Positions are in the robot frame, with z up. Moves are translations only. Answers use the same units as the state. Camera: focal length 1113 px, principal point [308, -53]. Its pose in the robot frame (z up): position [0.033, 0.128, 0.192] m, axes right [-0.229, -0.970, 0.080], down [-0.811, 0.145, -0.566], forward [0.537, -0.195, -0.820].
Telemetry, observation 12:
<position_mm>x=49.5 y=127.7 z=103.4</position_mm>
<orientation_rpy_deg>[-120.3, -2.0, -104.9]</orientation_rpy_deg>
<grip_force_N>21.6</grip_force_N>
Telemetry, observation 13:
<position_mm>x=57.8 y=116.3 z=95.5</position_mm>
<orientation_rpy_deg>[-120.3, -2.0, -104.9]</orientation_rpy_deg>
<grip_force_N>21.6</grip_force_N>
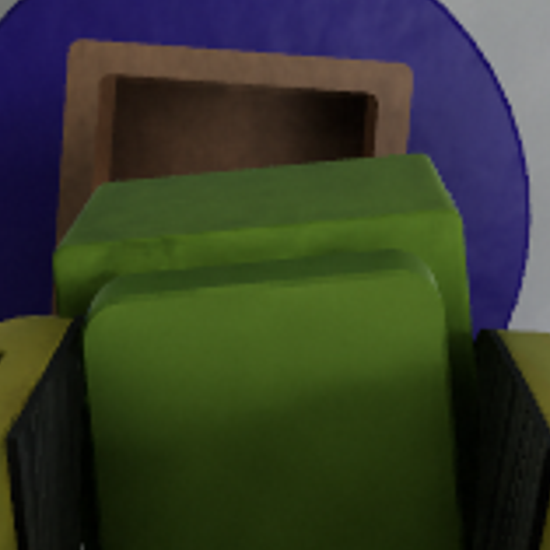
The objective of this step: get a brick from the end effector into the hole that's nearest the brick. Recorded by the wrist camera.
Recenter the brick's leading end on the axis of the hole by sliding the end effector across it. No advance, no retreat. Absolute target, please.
x=60.6 y=121.8 z=96.3

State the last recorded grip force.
21.6 N
